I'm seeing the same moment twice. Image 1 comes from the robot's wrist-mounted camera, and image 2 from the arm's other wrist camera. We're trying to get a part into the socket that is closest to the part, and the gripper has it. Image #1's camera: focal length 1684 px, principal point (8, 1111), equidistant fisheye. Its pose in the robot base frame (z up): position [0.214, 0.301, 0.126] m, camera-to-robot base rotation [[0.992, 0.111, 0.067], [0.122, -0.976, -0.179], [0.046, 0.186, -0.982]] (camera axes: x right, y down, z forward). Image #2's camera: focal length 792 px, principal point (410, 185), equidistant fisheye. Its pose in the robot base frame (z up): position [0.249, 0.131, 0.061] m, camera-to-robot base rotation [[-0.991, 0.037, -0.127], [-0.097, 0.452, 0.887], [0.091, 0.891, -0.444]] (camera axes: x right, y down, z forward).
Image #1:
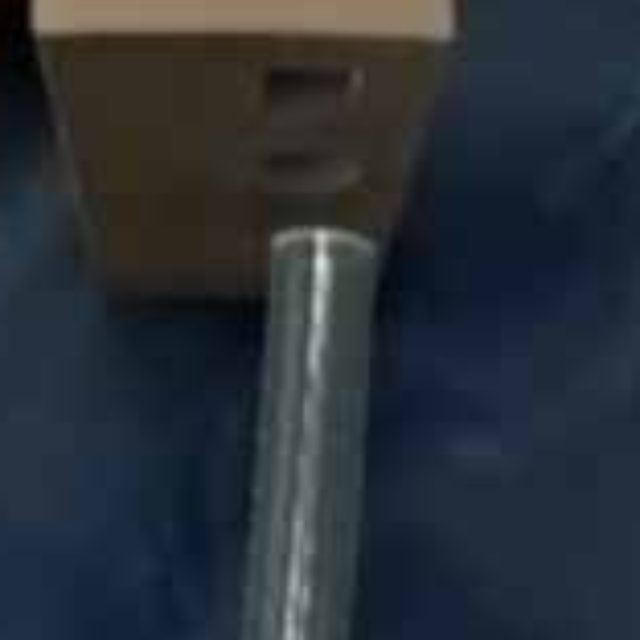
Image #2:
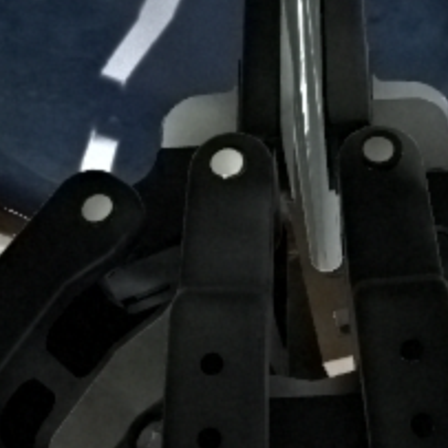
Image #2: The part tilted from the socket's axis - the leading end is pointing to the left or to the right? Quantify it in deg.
Left, 4°
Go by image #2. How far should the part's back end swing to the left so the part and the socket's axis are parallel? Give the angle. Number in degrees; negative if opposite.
4
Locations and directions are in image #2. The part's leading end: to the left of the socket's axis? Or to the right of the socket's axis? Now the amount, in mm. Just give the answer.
Left, 2.0 mm
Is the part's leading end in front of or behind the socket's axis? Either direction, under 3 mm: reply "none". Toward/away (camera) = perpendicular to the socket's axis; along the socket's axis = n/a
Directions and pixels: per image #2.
none
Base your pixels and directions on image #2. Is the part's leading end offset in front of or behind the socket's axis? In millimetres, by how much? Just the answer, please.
In front, 2.2 mm
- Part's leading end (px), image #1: (323, 245)
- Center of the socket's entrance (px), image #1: (301, 173)
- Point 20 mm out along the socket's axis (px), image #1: (304, 361)
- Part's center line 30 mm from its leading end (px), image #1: (303, 541)
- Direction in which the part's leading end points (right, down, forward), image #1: [0.08, -0.98, -0.18]
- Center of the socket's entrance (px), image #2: (333, 258)
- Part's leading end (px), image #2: (326, 256)
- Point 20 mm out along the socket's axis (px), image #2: (327, 234)
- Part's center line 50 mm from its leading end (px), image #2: (319, 183)
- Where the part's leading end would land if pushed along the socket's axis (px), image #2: (329, 266)
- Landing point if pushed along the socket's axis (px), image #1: (322, 165)
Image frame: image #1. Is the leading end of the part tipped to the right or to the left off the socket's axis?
Right
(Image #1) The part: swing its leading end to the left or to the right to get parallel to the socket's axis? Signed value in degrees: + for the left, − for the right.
4
